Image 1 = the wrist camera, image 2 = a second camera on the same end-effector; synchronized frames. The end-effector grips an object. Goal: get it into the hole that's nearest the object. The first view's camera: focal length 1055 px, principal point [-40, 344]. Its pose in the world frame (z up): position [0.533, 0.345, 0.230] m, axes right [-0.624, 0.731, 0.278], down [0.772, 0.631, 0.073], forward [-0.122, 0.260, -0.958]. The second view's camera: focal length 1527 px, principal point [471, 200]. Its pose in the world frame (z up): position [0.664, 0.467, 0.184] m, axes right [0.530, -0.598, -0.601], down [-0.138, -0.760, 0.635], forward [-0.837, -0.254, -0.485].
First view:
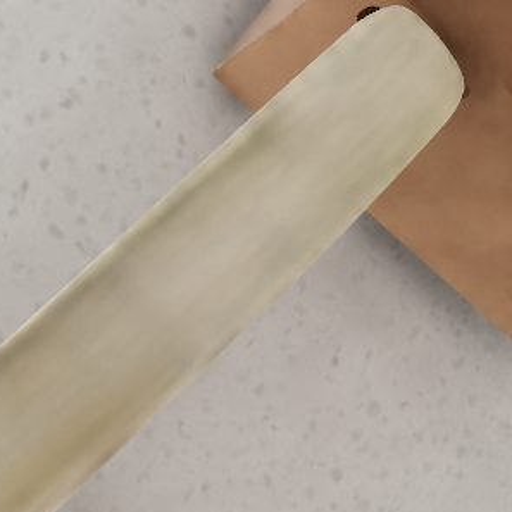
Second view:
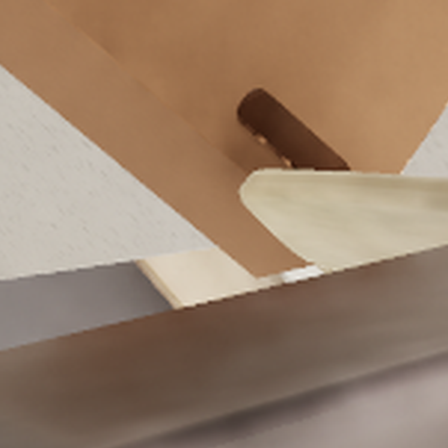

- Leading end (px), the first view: [433, 41]
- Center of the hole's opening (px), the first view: [412, 55]
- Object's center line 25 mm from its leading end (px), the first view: [339, 131]
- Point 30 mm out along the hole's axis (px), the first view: [318, 176]
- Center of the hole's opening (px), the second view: [295, 143]
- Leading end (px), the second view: [273, 217]
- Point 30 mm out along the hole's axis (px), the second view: [373, 113]
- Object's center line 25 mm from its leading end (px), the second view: [346, 224]
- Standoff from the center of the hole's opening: 6 mm
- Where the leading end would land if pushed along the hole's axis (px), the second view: [258, 221]
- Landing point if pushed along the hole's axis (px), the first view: [454, 14]
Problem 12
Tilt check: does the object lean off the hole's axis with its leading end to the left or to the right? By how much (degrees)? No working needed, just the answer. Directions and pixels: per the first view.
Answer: 7° right
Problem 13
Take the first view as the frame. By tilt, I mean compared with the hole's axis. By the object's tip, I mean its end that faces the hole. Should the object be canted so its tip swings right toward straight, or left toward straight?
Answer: Left
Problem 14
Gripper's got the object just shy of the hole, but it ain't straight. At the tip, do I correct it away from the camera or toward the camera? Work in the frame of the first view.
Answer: Toward
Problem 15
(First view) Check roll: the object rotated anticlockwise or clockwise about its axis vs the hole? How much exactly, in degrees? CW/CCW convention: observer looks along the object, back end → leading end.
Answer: 0°
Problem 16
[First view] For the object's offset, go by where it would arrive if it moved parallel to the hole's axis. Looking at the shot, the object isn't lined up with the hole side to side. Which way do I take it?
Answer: Left
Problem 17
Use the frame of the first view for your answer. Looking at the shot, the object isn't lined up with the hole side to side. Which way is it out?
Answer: Right
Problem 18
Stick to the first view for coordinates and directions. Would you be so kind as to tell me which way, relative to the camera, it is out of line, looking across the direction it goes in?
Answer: Toward the camera
